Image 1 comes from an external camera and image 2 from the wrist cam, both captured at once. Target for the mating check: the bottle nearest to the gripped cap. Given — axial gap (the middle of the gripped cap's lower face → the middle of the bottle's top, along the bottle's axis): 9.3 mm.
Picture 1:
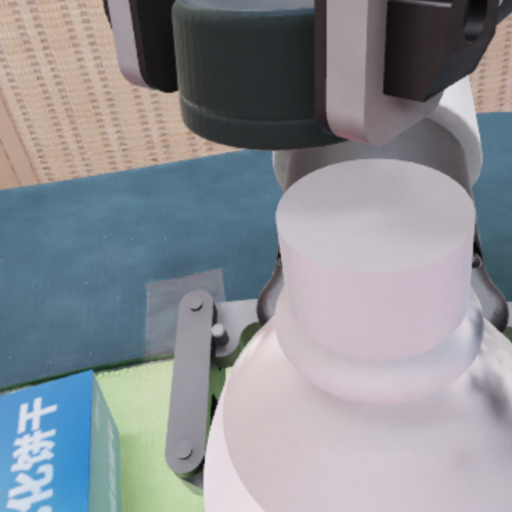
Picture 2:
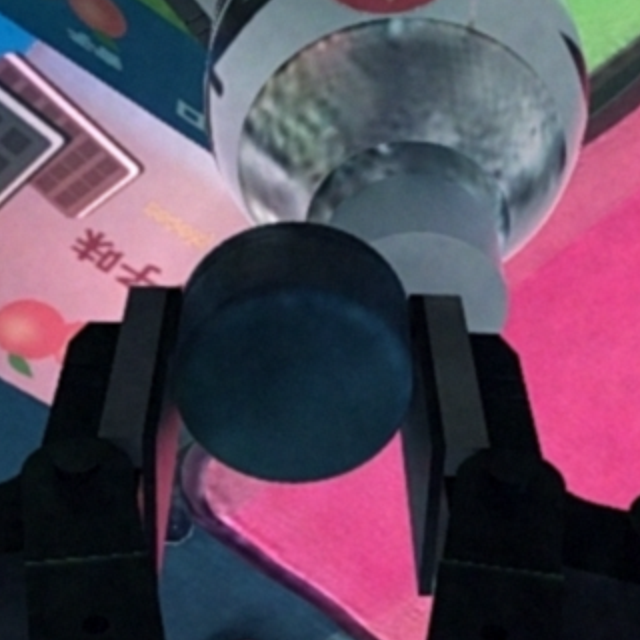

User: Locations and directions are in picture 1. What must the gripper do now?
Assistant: Tilt the gripped cap's tail end 2.7° left and 4.1° to the near side, pivoting on its leading end. Move the gripped cap 11 mm right and 14 mm to the near side. Then slide it straight on.
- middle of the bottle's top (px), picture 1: (372, 206)
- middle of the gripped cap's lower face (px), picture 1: (286, 109)
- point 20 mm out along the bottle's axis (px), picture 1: (369, 70)
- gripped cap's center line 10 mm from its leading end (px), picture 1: (283, 44)
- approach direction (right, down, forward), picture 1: [0.10, 0.87, 0.49]
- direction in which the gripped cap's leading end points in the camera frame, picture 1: [0.05, 0.90, 0.43]
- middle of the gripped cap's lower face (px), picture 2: (294, 320)
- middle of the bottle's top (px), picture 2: (415, 309)
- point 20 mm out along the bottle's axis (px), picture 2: (423, 399)
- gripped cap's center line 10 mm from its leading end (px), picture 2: (293, 361)
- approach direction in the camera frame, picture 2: [-0.01, -0.57, 0.82]
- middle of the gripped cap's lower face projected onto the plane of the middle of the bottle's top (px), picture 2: (294, 280)
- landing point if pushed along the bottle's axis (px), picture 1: (292, 162)
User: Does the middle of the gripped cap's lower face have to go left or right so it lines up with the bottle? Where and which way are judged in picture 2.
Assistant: right
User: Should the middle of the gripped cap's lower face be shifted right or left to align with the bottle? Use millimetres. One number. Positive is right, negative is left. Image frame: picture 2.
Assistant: 17
